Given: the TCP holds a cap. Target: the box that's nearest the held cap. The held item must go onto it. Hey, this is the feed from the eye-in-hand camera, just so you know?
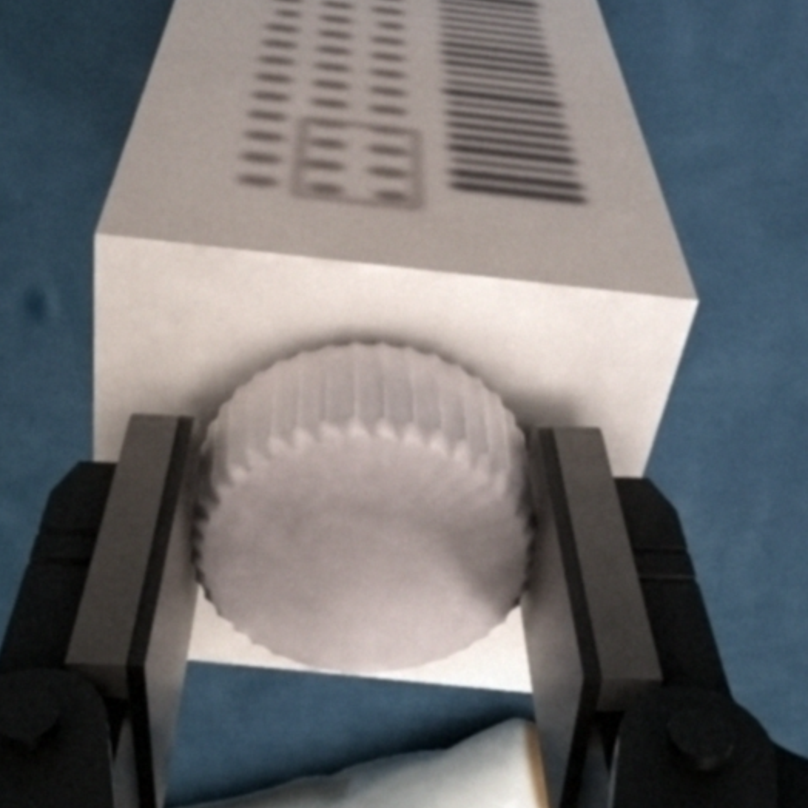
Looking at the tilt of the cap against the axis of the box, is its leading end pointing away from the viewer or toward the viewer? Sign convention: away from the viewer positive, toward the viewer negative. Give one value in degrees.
0
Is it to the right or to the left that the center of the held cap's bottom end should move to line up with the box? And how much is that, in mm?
0 mm
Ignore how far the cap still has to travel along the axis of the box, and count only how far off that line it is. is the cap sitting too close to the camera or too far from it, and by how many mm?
too close to the camera, 5 mm
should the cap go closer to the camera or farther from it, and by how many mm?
farther from the camera, 5 mm
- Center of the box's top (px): [363, 494]
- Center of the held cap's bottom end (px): [364, 475]
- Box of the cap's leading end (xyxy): [199, 339, 530, 592]
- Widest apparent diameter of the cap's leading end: 331 px
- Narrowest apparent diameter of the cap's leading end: 252 px
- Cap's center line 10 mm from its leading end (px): [364, 537]
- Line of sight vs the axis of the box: 42°
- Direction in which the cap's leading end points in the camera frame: [0.01, -0.58, 0.81]
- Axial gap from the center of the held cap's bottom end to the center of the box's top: 3 mm
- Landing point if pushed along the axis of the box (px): [364, 460]
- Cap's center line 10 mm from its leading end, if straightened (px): [362, 537]
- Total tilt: 1°
